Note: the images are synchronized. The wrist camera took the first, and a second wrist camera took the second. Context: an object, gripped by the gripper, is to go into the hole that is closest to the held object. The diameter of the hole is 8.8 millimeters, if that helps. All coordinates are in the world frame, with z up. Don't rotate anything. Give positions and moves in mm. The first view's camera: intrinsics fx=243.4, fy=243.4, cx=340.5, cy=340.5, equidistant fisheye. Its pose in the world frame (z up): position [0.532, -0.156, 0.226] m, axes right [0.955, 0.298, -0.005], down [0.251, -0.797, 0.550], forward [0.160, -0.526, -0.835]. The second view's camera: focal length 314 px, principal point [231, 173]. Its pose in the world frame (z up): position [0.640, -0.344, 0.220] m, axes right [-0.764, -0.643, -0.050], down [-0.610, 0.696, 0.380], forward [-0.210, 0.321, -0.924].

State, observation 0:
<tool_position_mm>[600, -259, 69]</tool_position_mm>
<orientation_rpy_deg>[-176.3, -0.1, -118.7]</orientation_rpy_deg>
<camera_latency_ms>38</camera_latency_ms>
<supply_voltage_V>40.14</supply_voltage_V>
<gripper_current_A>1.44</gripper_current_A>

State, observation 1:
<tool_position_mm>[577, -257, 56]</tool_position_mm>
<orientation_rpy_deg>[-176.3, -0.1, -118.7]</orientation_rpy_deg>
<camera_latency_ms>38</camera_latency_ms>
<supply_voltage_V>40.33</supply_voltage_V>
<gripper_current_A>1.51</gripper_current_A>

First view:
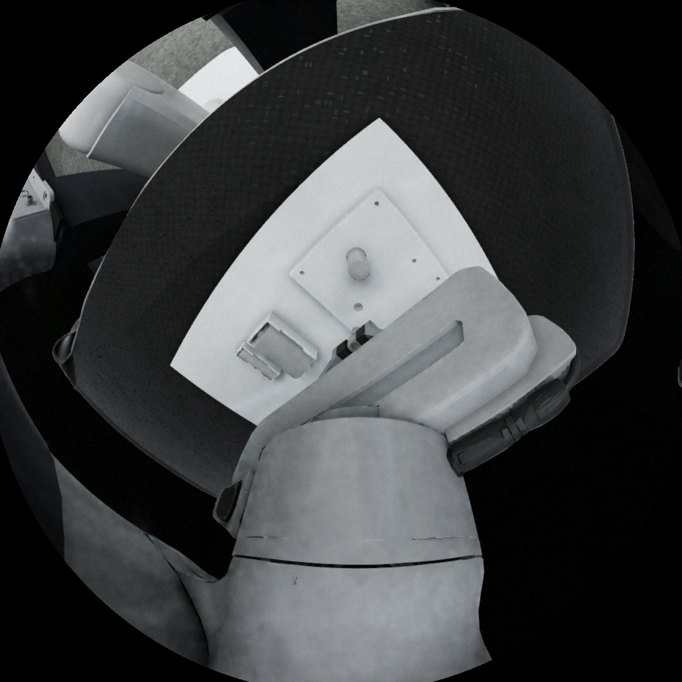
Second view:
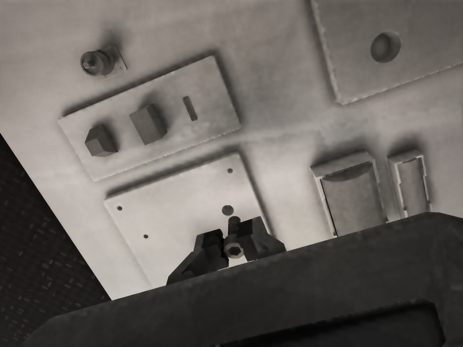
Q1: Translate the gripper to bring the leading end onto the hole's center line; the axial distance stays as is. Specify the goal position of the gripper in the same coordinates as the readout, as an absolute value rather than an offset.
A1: [577, -247, 56]
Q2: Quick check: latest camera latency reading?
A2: 38 ms
